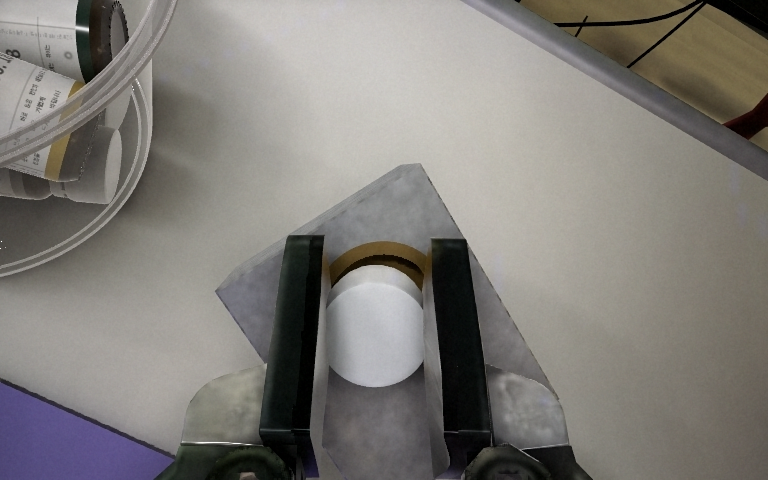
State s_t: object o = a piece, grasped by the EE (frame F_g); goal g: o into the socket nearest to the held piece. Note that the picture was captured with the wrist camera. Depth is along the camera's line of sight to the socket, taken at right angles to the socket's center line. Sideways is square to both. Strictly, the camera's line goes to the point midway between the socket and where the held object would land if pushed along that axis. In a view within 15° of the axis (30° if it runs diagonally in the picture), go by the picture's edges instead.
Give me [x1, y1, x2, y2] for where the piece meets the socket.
[260, 180, 490, 410]
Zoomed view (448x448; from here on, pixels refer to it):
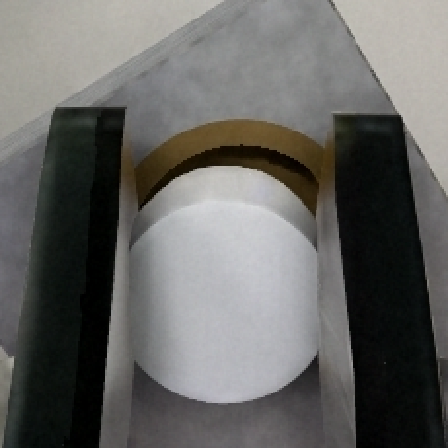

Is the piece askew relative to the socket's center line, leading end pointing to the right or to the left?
Right

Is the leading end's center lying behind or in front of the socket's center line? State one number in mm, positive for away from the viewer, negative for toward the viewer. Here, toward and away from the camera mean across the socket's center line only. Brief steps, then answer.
Leading end at (226, 256), socket at (239, 253)
Gap along the axis ≈ 2.5 mm
Pushed straight in, it lands at (223, 250)
Its miss has a component of 9.2 px toward the viewer
Scale that way ≈ 8.73 px/mm
Offset = 9.2 / 8.73 = 1.1 mm
Answer: -1.1

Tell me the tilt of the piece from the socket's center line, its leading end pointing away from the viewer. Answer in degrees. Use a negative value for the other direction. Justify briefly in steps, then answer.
Leading end at (226, 256)
10 mm back along its center line: (224, 291)
If it were straight, that would be at (236, 281)
The difference has a component of 4.4 px away from the viewer
At about 9.71 px/mm, that's 4.4 / 9.71 = 0.5 mm
Its rear end leans asin(0.5 / 10) = 3° that way, so its leading end points toward the viewer
Answer: -3

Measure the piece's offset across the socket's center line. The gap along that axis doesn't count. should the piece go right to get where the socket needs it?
yes

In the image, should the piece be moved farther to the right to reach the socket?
Yes

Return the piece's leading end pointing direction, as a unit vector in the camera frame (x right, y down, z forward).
[0.01, -0.22, 0.97]

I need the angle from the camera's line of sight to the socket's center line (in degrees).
16
